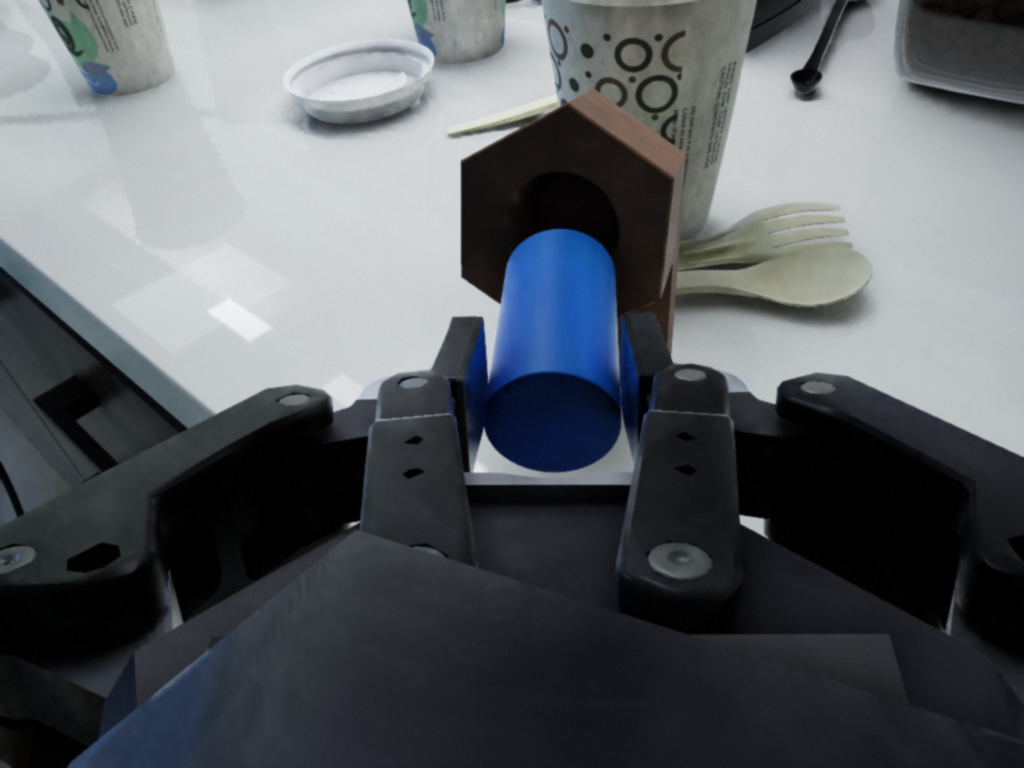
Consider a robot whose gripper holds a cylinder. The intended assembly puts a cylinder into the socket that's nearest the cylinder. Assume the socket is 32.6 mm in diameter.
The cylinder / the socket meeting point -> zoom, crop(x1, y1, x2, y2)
crop(260, 40, 710, 490)
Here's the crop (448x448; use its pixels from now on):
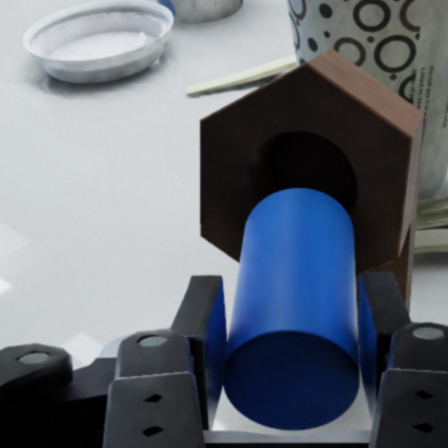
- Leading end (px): (298, 235)
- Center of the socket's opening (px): (299, 190)
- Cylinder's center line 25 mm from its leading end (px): (296, 289)
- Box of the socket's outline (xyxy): [242, 131, 357, 245]
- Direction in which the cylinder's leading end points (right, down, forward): [0.07, -0.64, 0.76]
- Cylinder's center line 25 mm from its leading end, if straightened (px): (276, 266)
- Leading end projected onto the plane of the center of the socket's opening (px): (305, 226)
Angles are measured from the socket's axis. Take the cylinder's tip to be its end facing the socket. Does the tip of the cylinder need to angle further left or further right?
Further right
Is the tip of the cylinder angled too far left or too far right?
Too far left
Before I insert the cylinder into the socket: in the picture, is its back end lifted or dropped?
Dropped
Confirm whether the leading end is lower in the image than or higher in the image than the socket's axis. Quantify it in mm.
10.1 mm lower
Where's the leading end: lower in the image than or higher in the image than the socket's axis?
Lower
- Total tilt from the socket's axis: 18 deg
